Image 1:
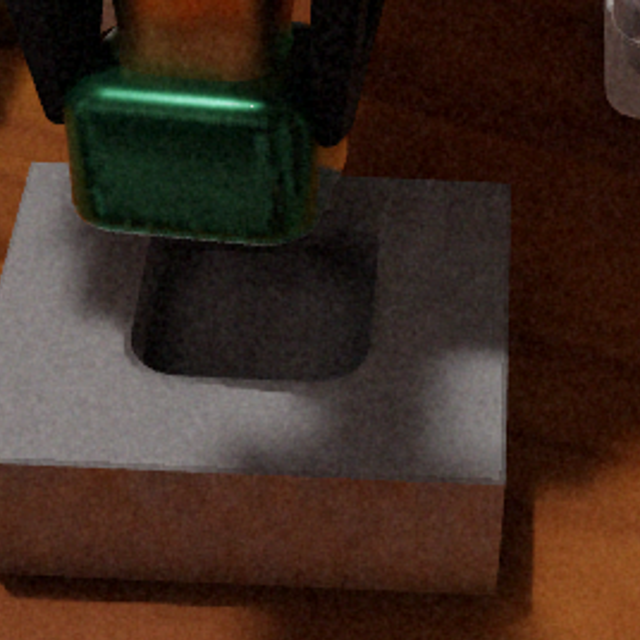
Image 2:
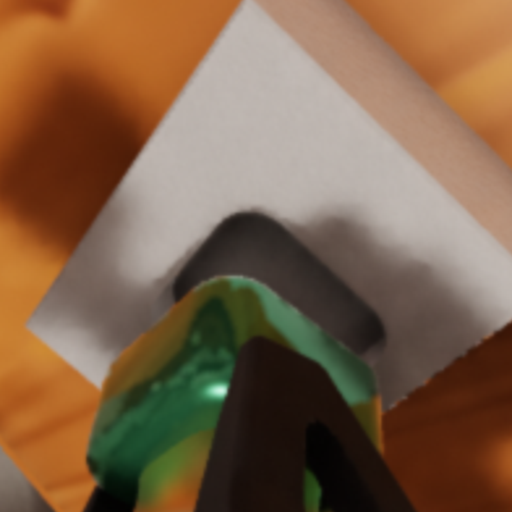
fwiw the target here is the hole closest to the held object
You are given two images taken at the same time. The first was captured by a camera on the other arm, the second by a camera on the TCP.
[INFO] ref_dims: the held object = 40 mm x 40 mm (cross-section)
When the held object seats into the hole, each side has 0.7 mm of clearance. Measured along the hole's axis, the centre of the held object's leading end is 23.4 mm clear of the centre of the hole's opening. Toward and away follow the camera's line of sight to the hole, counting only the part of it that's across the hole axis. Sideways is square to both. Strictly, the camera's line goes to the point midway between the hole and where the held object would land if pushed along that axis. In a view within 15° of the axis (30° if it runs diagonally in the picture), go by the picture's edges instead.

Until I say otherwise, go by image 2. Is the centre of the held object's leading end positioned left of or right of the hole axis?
right
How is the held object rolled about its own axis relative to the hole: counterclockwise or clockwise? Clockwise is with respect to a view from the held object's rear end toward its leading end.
clockwise
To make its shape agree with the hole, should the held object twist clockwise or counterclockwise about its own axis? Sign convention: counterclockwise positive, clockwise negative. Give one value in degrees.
6
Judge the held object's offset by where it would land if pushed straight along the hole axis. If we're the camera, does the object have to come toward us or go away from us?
away from us
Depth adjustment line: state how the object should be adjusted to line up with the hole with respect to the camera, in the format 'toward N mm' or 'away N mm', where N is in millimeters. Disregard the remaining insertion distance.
away 5 mm
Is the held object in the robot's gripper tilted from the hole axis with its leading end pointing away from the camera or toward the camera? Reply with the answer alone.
toward
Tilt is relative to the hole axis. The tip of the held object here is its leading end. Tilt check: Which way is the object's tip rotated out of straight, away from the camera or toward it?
The tip is rotated 4° toward the camera.
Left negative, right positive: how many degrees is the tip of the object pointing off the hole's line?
-18°
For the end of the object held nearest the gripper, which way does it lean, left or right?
right
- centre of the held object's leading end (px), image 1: (214, 191)
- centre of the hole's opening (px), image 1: (257, 289)
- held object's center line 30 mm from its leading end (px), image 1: (206, 14)
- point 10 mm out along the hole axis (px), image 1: (254, 249)
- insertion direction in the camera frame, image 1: [-0.03, 0.60, 0.80]
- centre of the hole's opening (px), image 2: (262, 331)
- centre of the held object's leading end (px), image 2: (240, 377)
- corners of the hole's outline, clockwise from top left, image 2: (245, 191), (405, 340), (275, 444), (136, 323)
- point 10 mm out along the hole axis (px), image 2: (246, 356)
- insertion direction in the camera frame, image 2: [0.36, -0.60, 0.71]
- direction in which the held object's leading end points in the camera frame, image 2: [0.10, -0.78, 0.62]
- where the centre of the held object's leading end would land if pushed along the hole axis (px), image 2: (278, 314)
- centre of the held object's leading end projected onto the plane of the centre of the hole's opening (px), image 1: (226, 288)
